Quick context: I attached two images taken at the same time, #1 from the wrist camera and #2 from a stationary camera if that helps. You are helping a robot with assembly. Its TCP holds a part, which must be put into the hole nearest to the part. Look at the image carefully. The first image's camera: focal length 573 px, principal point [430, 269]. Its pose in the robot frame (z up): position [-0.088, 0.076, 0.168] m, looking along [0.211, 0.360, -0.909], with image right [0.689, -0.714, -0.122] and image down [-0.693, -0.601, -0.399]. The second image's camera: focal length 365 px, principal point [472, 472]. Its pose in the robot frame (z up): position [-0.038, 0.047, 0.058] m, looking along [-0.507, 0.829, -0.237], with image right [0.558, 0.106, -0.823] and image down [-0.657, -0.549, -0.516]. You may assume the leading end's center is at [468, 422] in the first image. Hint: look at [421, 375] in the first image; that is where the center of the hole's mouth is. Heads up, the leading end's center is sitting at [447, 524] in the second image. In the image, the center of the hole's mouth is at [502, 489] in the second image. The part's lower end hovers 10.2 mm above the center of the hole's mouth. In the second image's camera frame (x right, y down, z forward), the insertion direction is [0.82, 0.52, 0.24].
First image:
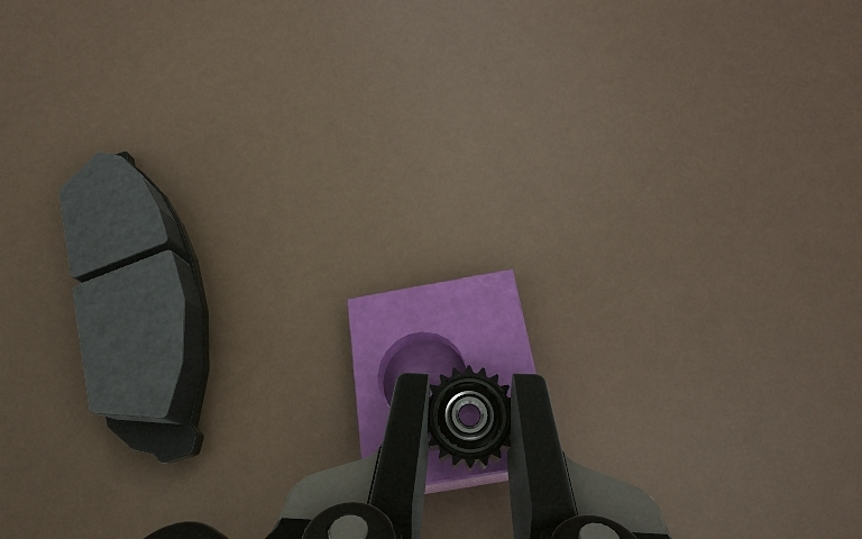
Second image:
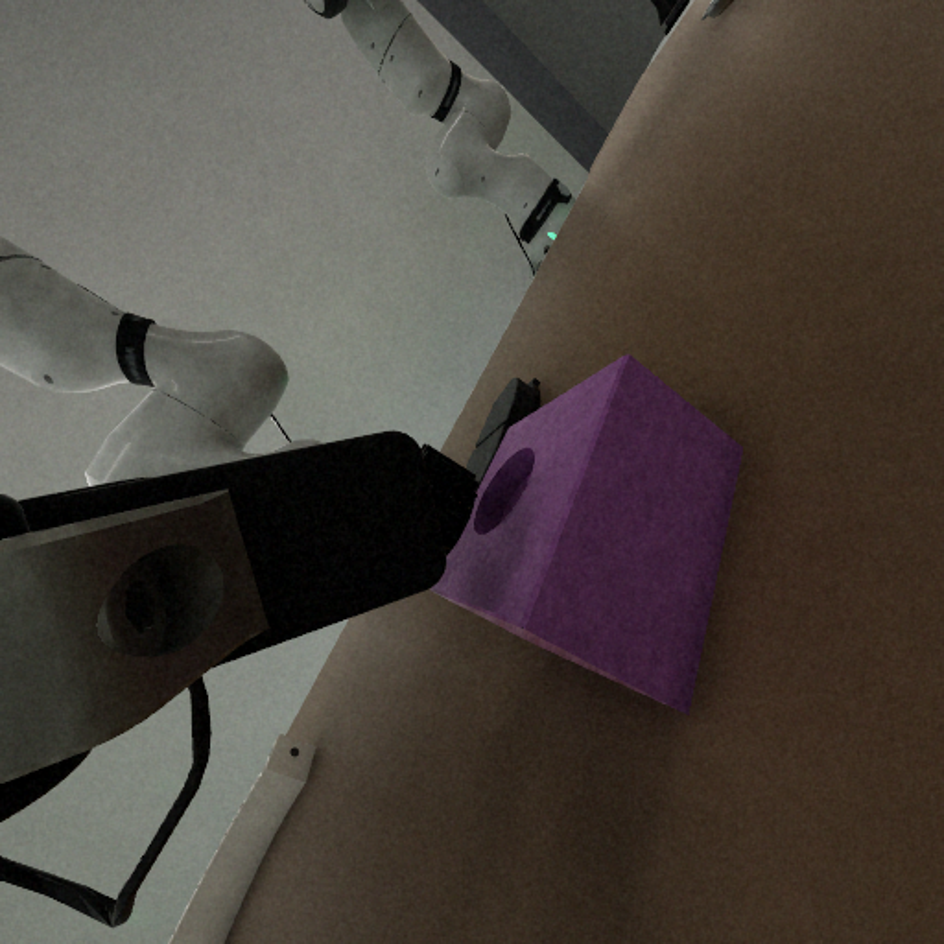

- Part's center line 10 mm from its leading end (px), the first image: [469, 415]
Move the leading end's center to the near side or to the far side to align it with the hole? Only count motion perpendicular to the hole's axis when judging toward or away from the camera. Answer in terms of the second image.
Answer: Far side
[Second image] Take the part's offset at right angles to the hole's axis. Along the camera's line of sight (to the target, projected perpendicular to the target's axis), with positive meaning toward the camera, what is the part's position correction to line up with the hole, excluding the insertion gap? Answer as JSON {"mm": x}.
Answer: {"mm": -13.5}
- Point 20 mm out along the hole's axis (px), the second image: [424, 441]
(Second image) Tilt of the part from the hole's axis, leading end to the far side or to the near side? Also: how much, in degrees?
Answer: 5° to the far side
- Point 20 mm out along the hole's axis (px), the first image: [408, 353]
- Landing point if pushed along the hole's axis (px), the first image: [471, 429]
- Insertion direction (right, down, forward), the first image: [0.12, 0.40, 0.91]
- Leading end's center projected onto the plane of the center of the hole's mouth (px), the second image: [494, 551]
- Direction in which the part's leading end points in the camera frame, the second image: [0.80, 0.51, 0.32]
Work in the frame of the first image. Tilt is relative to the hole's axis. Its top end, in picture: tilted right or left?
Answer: right
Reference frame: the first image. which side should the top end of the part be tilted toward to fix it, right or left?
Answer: left
